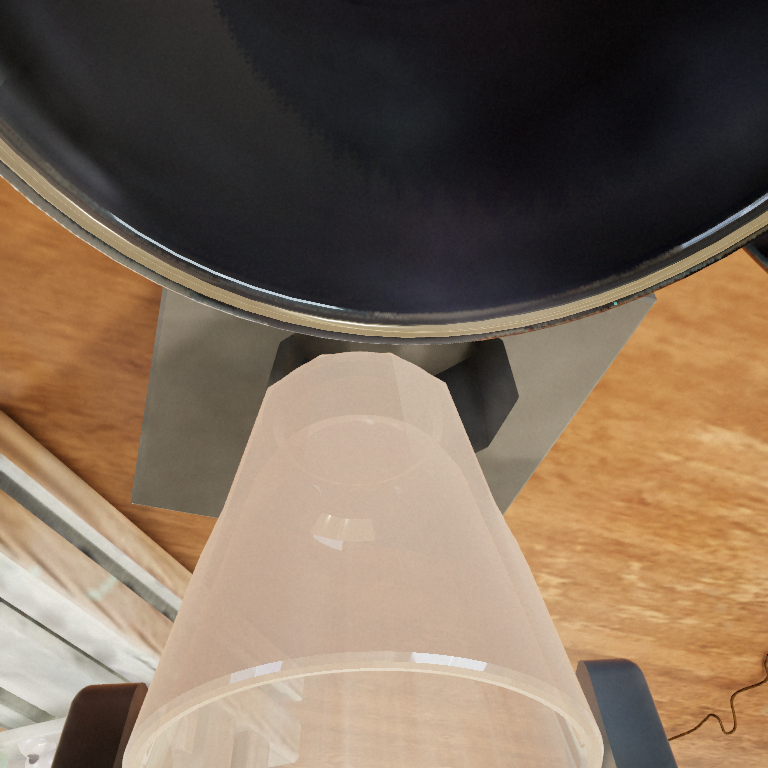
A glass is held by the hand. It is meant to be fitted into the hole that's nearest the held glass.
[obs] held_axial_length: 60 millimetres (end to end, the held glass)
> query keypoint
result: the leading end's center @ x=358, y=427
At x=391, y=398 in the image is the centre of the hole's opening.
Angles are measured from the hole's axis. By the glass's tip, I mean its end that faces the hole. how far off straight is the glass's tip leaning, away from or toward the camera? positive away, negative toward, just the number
+4°
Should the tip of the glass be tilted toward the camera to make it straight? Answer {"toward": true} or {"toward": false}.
{"toward": true}
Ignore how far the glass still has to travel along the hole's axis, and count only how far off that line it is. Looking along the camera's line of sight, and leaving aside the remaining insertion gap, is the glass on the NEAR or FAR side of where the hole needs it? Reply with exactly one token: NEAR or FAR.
NEAR
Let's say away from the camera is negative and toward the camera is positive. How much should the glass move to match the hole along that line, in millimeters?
-4 mm
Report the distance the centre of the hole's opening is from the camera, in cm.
14.3 cm
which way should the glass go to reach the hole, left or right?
right
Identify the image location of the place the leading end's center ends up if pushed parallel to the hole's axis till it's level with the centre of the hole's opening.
x=359, y=382
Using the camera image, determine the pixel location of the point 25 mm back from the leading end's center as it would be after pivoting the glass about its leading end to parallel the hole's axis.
x=356, y=550
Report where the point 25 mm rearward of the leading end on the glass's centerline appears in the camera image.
x=360, y=543
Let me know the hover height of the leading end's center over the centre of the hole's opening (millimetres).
11 mm
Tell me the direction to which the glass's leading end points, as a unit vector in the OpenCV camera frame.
[-0.04, -0.64, 0.77]
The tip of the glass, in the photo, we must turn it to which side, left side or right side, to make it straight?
right
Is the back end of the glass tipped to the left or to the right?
right
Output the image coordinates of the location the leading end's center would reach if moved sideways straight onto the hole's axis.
x=392, y=442
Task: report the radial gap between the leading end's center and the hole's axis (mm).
7 mm
